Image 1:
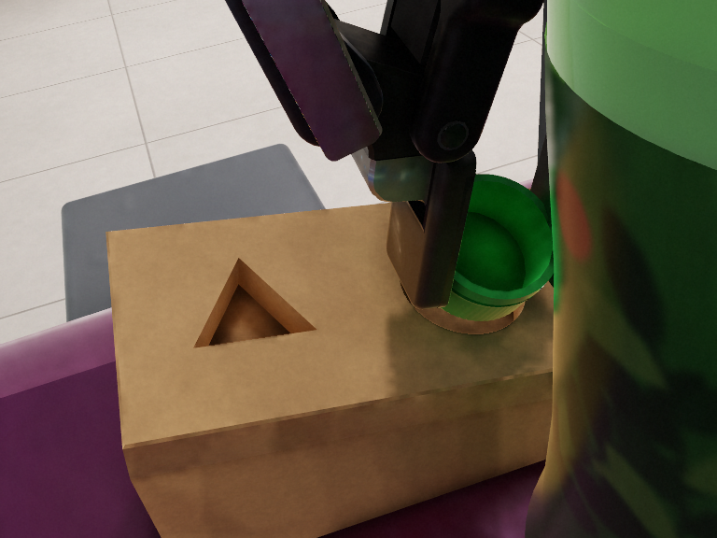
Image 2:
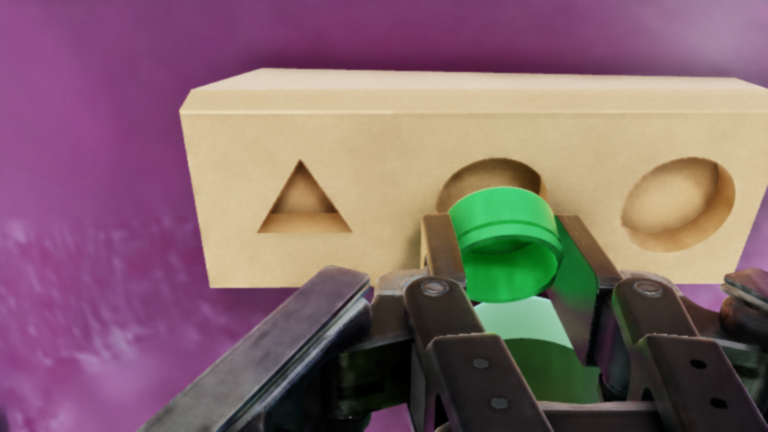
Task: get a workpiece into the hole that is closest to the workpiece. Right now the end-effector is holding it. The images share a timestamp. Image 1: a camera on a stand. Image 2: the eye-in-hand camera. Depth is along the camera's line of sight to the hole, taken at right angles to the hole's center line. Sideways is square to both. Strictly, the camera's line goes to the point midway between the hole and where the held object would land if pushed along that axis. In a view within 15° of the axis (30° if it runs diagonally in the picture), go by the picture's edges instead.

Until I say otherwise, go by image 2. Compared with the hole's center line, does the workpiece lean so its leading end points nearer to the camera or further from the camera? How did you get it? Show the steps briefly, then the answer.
Leading end at x=496, y=220
10 mm back along its center line: x=501, y=250
If it were straight, that would be at x=503, y=242
The difference has a component of 8.6 px further from the camera
At about 3.16 px/mm, that's 8.6 / 3.16 = 2.7 mm
Its back end leans asin(2.7 / 10) = 16° that way, so its leading end points nearer to the camera
Answer: nearer

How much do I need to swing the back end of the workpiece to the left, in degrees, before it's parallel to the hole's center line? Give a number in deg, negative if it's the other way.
-6
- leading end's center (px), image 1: x=469, y=264
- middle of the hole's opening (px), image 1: x=462, y=280
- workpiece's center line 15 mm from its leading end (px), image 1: x=492, y=237
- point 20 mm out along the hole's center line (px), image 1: x=484, y=223
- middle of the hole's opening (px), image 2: x=491, y=208
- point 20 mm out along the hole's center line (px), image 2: x=505, y=251
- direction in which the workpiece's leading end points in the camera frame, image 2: [-0.01, -0.77, 0.64]
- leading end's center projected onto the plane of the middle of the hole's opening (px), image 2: x=492, y=208
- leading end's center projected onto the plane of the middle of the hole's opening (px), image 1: x=463, y=280

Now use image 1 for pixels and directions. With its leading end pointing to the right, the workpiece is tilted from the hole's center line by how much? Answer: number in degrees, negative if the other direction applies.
-10
